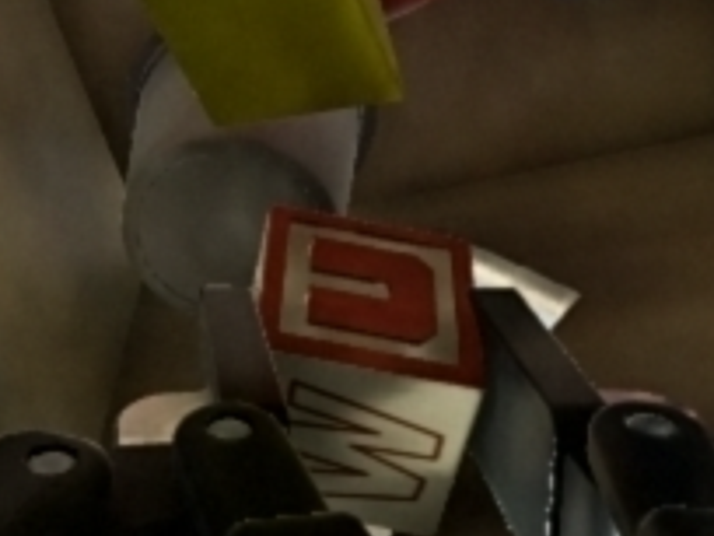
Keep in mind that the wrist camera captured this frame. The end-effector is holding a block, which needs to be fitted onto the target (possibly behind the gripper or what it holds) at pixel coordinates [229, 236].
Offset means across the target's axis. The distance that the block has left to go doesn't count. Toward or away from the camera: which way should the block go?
Away from the camera
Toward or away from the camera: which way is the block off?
Toward the camera
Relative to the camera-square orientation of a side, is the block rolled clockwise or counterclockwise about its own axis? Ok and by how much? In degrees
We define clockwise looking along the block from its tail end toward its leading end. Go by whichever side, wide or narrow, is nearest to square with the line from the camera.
clockwise, 10 deg
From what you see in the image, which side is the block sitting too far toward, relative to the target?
The right
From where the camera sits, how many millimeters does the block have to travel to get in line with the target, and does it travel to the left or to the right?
20 mm, to the left
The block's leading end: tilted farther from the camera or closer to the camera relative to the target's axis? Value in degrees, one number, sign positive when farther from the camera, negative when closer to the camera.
-5
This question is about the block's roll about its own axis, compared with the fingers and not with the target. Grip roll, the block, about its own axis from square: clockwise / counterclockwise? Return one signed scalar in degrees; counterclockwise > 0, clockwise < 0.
-5
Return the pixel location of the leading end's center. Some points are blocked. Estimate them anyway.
(351, 294)
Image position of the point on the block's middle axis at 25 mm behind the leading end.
(349, 418)
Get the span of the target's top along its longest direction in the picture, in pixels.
223 px
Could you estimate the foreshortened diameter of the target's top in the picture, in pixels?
185 px
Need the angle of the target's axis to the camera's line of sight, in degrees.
34 deg
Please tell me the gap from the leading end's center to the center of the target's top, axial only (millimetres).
16 mm
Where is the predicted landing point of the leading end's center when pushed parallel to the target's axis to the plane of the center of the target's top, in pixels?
(351, 237)
